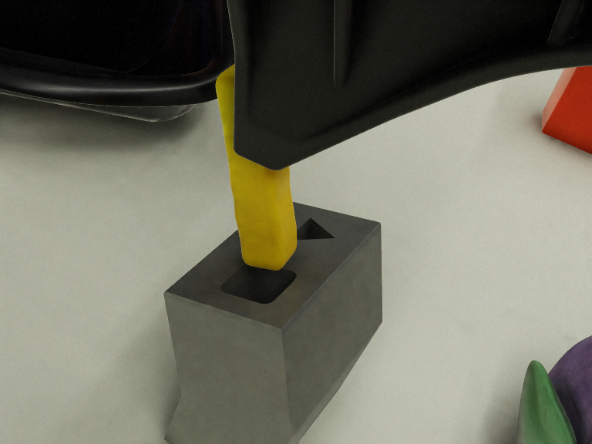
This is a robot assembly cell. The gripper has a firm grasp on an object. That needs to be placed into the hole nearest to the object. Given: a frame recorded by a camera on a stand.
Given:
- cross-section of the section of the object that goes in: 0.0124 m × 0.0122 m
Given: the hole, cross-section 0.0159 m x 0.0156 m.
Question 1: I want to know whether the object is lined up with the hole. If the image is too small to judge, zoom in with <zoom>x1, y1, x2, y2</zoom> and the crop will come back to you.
<zoom>160, 130, 350, 320</zoom>
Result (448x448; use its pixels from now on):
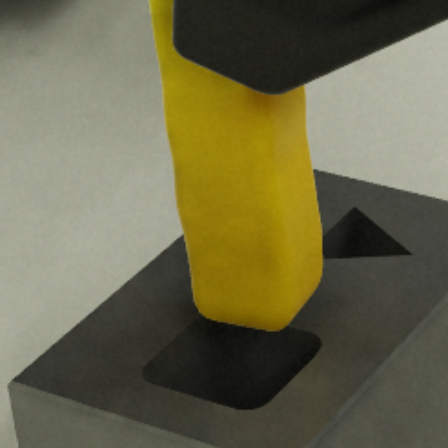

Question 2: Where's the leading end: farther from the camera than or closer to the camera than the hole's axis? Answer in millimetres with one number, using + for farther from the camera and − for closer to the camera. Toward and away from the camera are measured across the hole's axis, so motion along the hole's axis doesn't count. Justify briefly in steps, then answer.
Leading end at [260, 307], hole at [232, 357]
Gap along the axis ≈ 1.9 mm
Pushed straight in, it lands at [262, 322]
Its miss has a component of 32.4 px farther from the camera
Scale that way ≈ 5.13 px/mm
Offset = 32.4 / 5.13 = 6.3 mm
Final answer: 6.3

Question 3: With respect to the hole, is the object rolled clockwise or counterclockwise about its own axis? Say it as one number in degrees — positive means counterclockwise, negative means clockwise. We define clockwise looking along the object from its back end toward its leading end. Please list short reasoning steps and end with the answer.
Across its leading end, its midline runs from [216, 299] to [305, 315]
Matched to the hole, that would run from [219, 296] to [302, 318]
So it's rolled about 7° counterclockwise
Final answer: 7
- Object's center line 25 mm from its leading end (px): [236, 109]
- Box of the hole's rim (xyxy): [131, 304, 332, 416]
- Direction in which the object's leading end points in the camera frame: [0.08, 0.85, 0.52]
